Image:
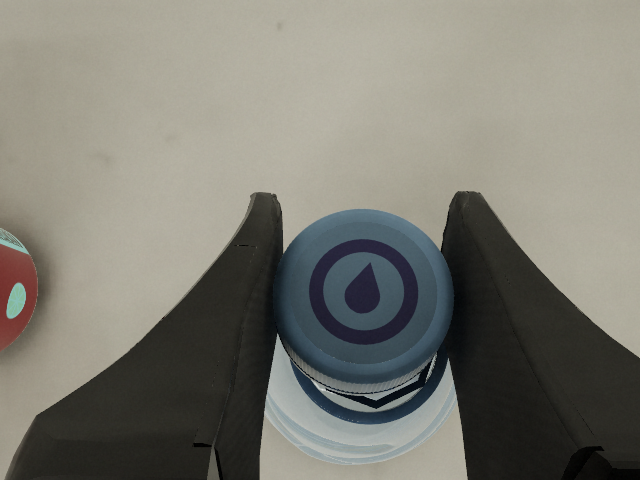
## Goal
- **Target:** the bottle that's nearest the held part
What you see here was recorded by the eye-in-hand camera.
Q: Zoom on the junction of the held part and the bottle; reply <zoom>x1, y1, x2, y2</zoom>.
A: <zoom>250, 120, 610, 480</zoom>
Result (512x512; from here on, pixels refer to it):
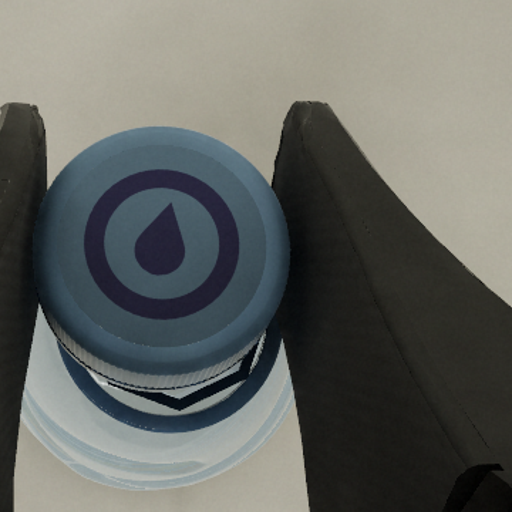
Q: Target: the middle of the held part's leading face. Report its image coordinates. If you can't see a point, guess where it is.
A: (156, 269)
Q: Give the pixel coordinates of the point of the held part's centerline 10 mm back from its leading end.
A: (160, 249)
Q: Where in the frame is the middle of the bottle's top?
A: (173, 311)
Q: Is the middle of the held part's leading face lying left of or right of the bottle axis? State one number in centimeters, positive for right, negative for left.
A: -0.2
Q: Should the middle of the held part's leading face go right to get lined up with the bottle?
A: yes
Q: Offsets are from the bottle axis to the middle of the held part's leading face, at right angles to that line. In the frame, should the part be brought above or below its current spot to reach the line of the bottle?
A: Below
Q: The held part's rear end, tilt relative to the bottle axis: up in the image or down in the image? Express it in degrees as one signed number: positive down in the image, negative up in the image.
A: -9
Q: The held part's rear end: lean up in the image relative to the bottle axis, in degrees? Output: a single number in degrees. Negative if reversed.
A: +9
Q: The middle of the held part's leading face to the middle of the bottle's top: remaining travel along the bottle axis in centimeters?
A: Can't tell exactly from nearly end-on: probably 0 to 0.8 cm. A side view would help.
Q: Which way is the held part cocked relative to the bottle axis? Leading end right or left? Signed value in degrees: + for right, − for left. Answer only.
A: 0
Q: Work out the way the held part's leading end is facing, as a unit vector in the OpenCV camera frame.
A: [0.01, 0.33, 0.94]
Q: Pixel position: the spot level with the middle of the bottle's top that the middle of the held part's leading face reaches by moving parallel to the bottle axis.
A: (155, 271)
